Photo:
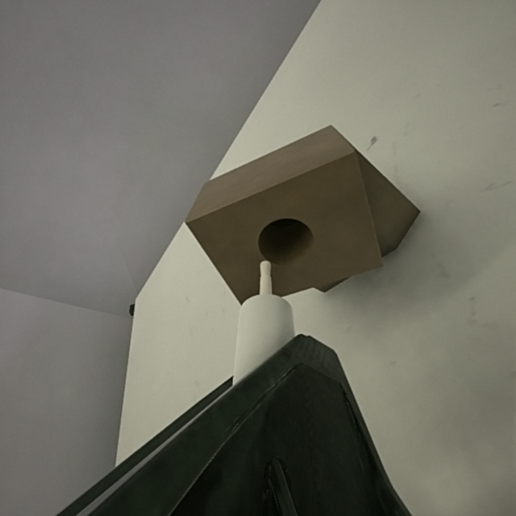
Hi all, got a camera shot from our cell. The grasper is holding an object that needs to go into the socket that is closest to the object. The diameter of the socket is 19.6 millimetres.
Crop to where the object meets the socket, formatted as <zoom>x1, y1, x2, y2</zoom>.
<zoom>160, 170, 370, 380</zoom>
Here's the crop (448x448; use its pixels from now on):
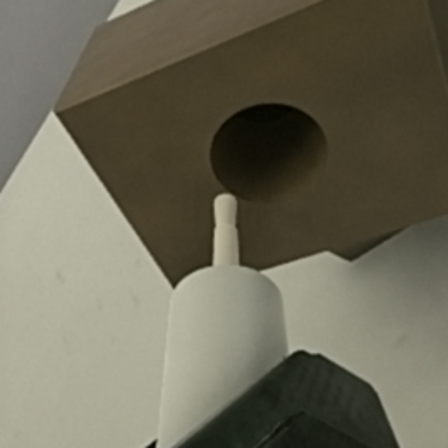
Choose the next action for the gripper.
Move the object 7.5 mm right and 7.0 mm towards the camera. Then guide it straight in.
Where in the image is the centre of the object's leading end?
(225, 199)
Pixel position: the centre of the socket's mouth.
(268, 156)
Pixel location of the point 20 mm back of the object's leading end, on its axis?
(226, 282)
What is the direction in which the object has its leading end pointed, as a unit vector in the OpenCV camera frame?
[0.01, -0.57, 0.82]
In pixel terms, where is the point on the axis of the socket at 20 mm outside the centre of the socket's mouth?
(275, 234)
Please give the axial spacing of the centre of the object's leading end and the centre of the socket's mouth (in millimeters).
2.2
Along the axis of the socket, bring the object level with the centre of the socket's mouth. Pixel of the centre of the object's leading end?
(225, 191)
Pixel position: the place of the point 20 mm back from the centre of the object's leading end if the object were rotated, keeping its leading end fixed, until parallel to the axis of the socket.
(224, 283)
